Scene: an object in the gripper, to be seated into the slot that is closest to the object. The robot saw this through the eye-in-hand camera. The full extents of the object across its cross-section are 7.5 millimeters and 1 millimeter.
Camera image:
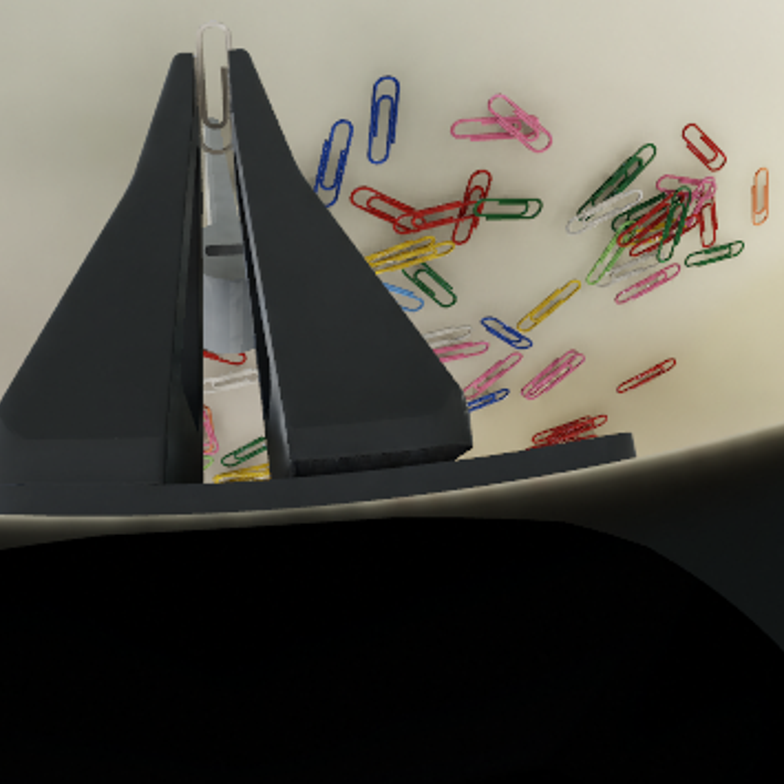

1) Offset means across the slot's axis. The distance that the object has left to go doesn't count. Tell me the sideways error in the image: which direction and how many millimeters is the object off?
Left, 2 mm

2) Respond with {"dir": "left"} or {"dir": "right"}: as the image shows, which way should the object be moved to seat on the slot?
{"dir": "right"}

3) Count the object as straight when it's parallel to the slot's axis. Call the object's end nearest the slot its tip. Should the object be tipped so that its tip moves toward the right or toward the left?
Its tip should move toward the left.

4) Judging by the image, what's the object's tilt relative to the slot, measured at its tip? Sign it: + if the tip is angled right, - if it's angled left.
3°
